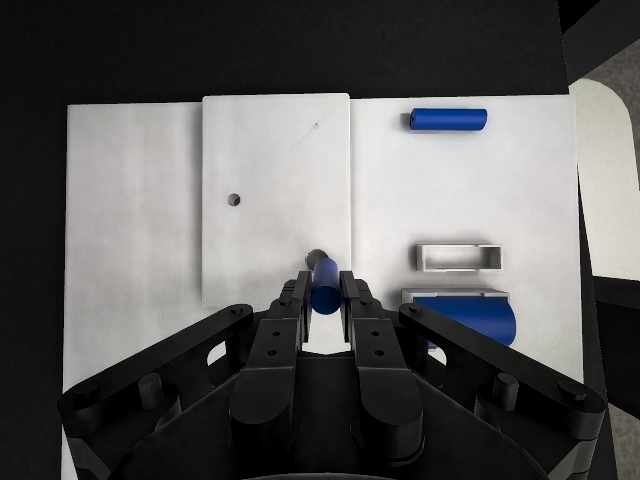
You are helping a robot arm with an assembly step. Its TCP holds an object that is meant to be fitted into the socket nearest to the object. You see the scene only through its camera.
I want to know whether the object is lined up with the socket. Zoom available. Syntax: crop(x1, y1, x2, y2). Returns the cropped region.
crop(280, 210, 380, 310)
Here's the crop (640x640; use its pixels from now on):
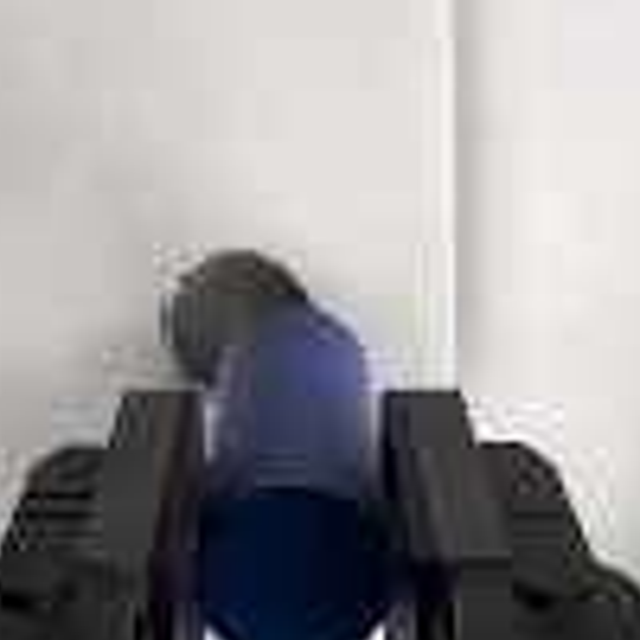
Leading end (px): [295, 378]
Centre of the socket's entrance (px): [235, 329]
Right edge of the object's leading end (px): [371, 378]
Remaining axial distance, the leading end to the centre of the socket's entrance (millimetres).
Can't tell exactly from nearly end-on: about 0 to 20 mm. A side view would settle it.
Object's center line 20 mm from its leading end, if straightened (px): [294, 394]
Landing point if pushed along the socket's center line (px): [296, 374]
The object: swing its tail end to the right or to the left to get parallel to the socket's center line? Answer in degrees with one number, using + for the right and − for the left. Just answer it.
0
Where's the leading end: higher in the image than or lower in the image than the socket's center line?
Lower
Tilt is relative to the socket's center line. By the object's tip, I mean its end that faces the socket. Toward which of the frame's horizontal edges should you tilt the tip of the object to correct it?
Toward the bottom edge
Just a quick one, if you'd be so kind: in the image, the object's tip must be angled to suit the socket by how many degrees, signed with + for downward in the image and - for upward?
+15°
